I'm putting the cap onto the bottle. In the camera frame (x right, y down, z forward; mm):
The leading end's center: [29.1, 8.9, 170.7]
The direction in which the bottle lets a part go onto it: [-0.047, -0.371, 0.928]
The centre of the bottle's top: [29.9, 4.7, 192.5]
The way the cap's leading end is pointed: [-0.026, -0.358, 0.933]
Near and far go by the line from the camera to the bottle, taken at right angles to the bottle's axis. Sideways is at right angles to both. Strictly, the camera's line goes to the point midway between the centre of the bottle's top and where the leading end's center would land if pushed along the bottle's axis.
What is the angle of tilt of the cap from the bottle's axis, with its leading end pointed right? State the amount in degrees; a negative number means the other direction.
1
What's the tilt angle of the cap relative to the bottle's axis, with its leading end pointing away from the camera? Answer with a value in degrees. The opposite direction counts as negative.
1
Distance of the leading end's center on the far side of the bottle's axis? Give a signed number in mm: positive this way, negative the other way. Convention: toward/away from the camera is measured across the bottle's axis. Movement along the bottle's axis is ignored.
-4.6
